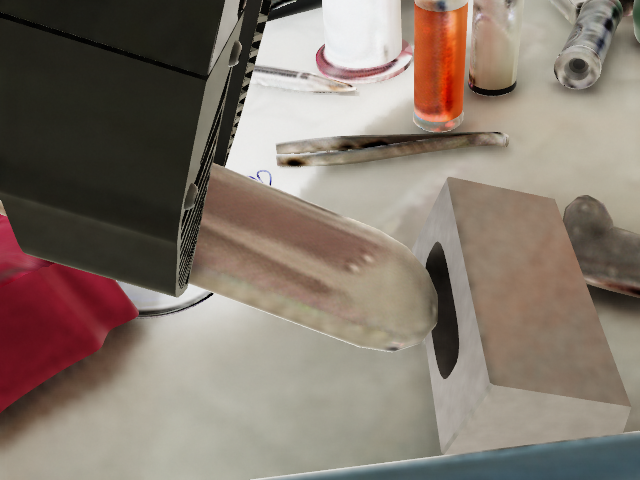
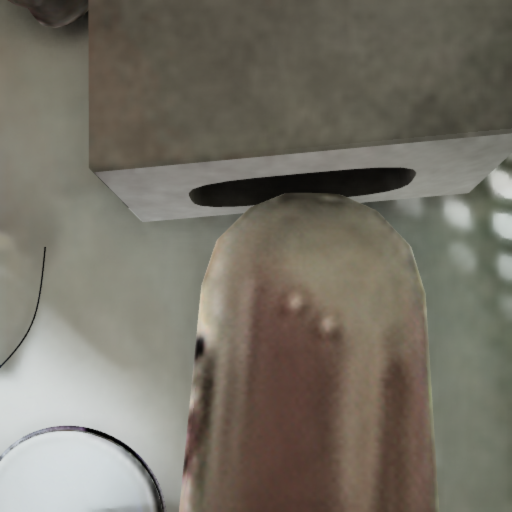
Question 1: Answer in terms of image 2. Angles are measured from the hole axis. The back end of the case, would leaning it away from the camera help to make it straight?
Yes

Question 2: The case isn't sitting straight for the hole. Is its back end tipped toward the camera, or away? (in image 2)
Toward

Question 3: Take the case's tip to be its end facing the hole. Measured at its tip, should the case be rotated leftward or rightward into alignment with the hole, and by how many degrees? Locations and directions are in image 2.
Leftward, 6°

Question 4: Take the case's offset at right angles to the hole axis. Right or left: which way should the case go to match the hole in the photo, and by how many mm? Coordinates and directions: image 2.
Left, 1.8 mm

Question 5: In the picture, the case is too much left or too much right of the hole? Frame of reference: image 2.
Too much right

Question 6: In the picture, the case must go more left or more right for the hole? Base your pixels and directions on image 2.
More left
